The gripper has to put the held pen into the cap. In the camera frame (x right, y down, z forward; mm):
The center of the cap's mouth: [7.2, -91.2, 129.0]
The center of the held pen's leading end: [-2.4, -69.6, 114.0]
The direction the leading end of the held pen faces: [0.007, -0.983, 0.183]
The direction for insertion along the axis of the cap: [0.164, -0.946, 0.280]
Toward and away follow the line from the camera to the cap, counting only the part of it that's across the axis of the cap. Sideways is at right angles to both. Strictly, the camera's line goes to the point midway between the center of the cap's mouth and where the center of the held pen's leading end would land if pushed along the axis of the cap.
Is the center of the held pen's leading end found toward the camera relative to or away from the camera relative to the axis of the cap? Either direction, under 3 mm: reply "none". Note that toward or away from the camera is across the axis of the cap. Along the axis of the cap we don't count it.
toward

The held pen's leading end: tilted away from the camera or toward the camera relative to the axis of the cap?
toward

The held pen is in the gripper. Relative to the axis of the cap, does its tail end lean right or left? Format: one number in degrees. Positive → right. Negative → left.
10

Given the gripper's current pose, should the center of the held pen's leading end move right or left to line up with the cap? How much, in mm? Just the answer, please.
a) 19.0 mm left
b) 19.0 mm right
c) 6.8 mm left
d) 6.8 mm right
d
